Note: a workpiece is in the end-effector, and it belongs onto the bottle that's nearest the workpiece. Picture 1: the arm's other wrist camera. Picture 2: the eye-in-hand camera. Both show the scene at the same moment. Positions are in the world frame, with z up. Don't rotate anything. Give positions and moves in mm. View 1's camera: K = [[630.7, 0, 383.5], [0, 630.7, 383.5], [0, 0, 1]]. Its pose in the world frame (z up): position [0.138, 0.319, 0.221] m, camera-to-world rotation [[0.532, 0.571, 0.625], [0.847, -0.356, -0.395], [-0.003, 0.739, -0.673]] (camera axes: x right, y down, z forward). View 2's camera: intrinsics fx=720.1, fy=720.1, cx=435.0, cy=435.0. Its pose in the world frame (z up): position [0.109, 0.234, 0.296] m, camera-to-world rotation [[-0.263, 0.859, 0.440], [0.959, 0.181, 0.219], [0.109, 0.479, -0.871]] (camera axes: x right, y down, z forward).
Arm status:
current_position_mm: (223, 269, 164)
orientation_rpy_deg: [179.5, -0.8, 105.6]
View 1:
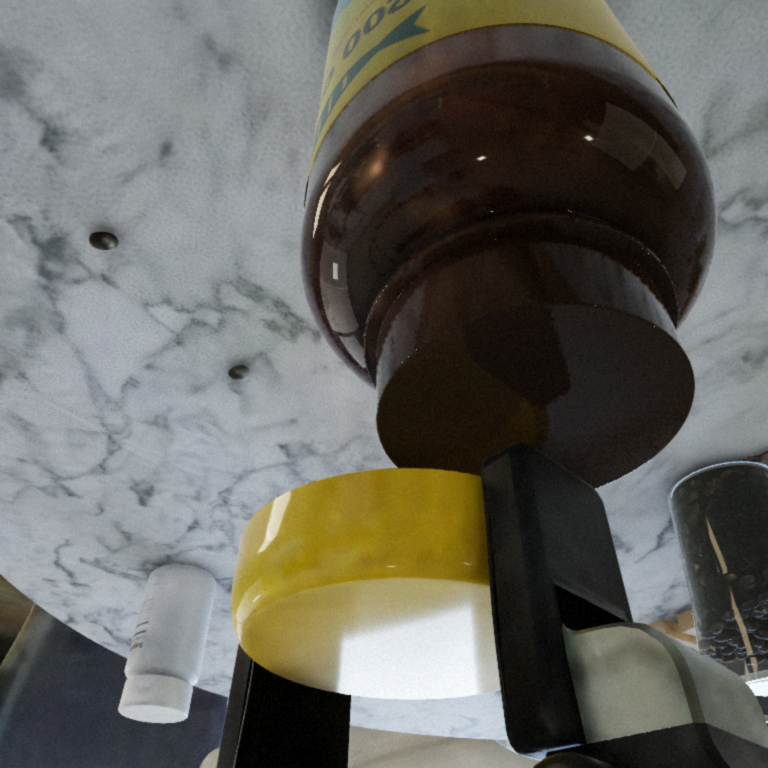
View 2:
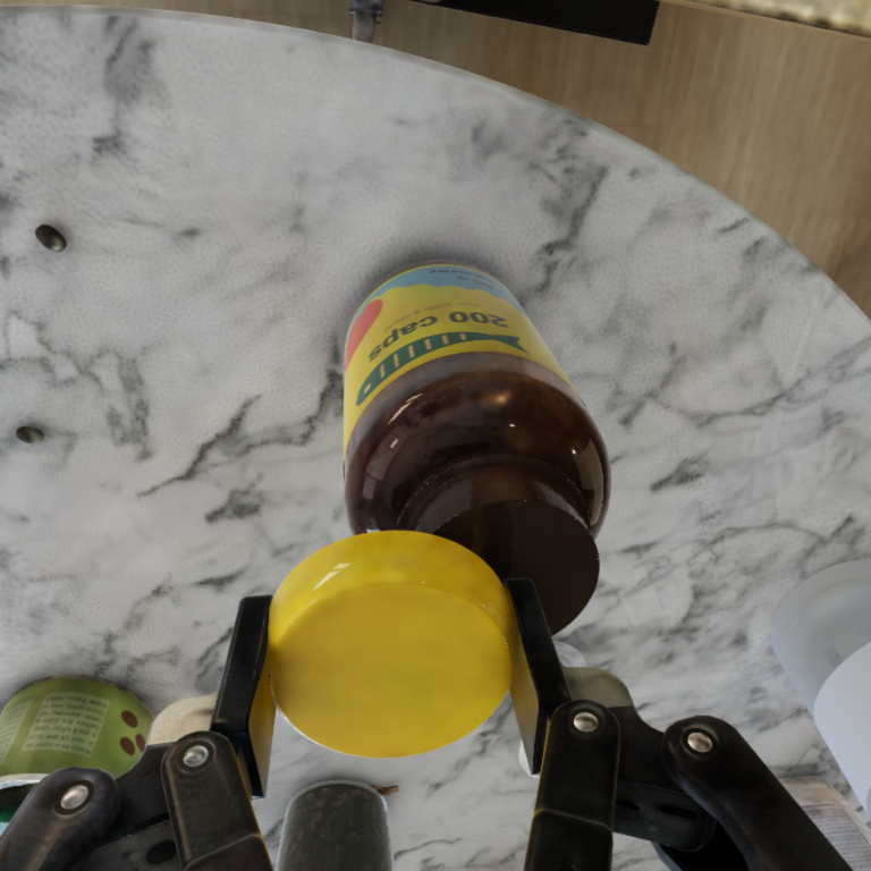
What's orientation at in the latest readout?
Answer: [179.5, -0.8, 105.6]

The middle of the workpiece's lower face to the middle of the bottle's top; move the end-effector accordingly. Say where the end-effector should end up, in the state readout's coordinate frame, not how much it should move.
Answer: (214, 297, 152)
